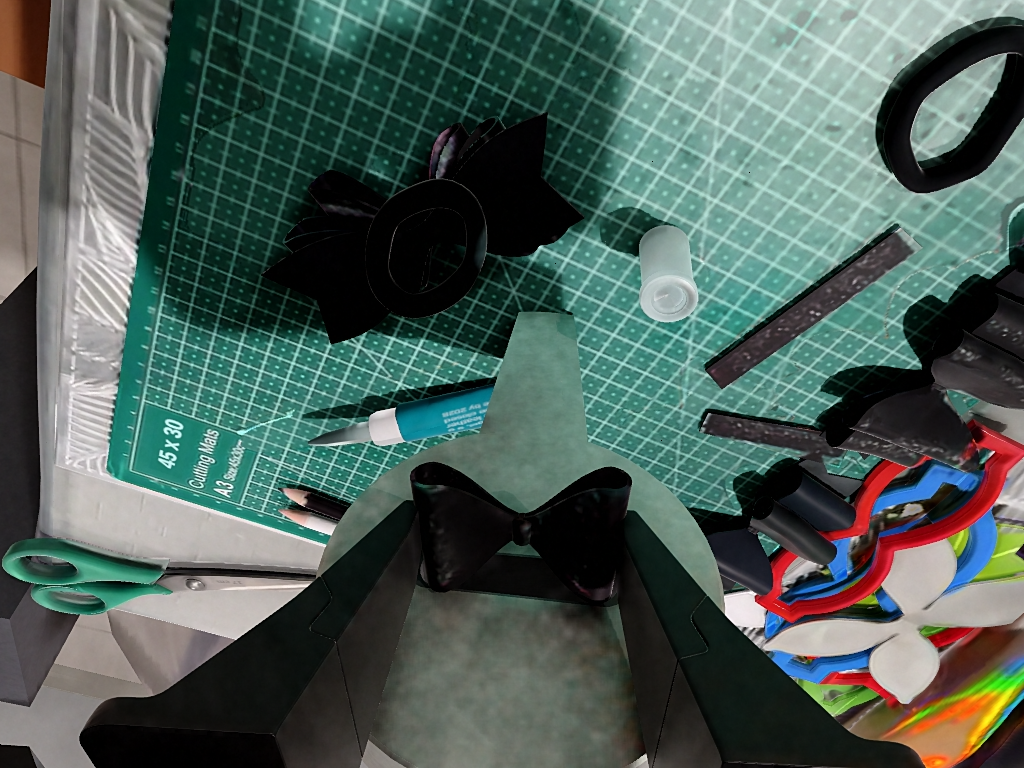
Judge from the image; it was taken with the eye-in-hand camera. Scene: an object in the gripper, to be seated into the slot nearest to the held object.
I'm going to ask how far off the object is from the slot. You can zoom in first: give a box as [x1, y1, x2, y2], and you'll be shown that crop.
[270, 378, 660, 768]
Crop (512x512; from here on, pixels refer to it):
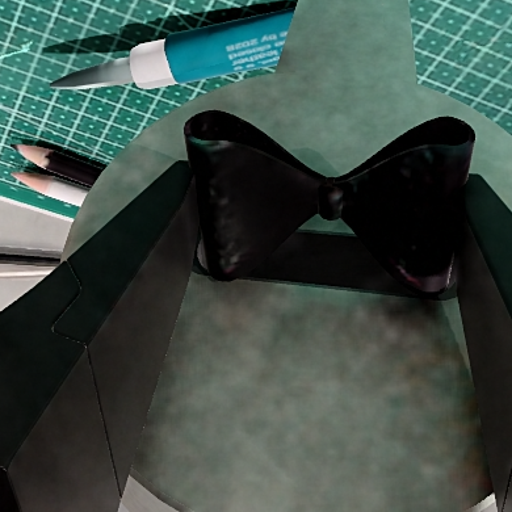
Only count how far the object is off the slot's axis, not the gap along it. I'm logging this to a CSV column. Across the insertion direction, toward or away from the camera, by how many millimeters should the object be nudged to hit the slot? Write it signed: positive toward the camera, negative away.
-3.8
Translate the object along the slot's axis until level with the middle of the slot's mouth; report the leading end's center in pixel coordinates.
[325, 278]
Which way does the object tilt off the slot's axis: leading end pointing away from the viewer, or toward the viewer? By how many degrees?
12 deg toward
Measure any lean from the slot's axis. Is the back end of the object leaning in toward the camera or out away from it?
away
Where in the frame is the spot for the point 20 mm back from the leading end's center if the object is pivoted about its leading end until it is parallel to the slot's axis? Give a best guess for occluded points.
[327, 210]
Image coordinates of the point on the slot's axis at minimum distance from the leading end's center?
[326, 256]
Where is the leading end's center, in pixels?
[325, 274]
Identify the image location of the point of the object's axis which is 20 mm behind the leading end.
[327, 191]
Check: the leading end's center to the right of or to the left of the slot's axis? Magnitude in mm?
0.1 mm left
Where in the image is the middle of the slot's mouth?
[326, 260]
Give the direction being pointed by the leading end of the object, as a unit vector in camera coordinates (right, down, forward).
[-0.01, 0.86, 0.51]
